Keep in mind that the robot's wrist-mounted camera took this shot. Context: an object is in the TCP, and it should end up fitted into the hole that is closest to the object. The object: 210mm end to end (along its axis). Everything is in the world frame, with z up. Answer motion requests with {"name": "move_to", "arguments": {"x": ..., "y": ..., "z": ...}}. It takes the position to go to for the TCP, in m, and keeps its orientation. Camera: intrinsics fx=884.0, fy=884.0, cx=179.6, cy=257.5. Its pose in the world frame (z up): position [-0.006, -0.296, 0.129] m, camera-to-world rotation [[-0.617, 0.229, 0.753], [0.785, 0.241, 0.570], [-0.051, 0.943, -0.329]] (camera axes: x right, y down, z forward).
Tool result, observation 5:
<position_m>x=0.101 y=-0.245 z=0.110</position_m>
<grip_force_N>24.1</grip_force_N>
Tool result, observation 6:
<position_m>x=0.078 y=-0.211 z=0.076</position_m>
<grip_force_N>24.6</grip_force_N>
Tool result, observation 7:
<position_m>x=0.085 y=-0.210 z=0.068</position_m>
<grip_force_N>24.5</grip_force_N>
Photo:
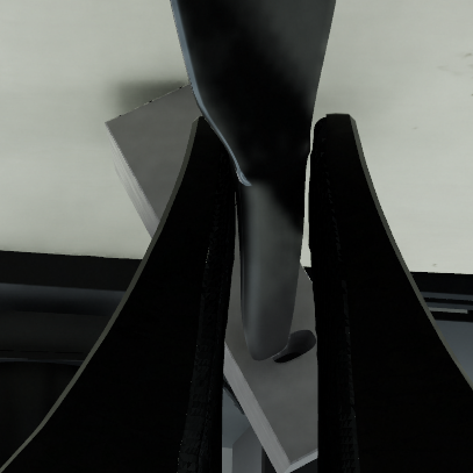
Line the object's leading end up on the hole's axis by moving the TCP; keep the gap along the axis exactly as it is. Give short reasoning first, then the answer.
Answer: Now at x=0.085 y=-0.210 z=0.068
Move by x=-0.004 y=0.005 z=-0.002
x: 0.085 - 0.004 = 0.081
y: -0.210 + 0.005 = -0.205
z: 0.068 - 0.002 = 0.066
Answer: {"name": "move_to", "arguments": {"x": 0.081, "y": -0.205, "z": 0.066}}
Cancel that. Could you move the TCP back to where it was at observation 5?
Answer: {"name": "move_to", "arguments": {"x": 0.101, "y": -0.245, "z": 0.110}}
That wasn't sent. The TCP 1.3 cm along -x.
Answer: {"name": "move_to", "arguments": {"x": 0.072, "y": -0.210, "z": 0.068}}
